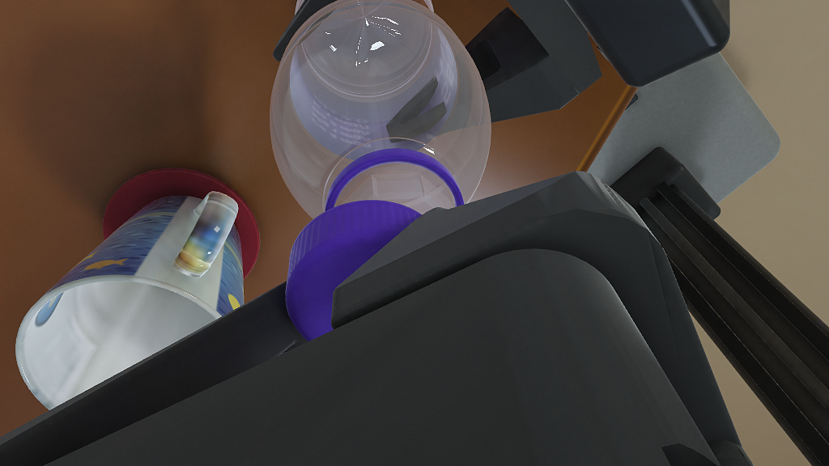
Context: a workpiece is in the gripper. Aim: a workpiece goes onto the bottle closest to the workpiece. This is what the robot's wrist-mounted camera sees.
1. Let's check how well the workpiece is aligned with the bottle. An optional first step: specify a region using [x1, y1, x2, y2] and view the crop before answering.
[230, 120, 520, 410]
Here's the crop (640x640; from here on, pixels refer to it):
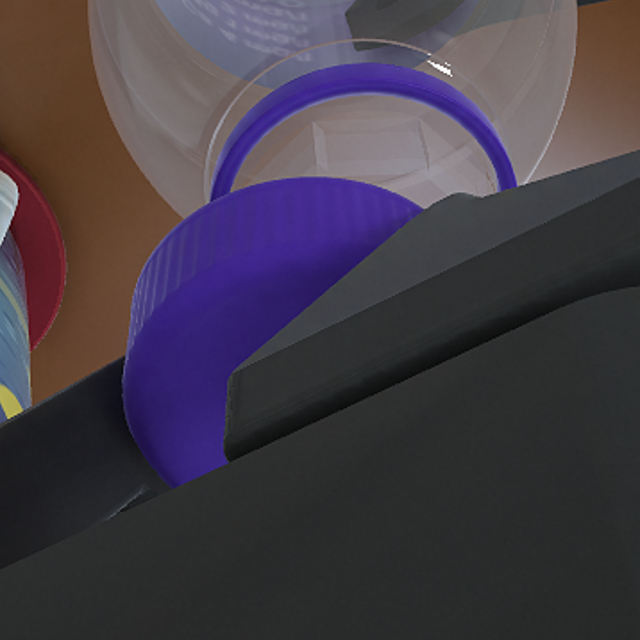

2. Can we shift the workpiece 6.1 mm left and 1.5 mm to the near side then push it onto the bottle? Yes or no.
No. That move goes the wrong way. Tilt the workpiece's tail end 7° to the near side, pivoting on its leading end. Shift the workpiece 6.1 mm right and 1.5 mm to the near side. Then guide it straight on.
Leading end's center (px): [306, 319]
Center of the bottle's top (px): [373, 276]
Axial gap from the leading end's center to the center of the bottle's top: 3.4 mm
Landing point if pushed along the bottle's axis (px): [305, 298]
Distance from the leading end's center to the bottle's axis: 6.3 mm
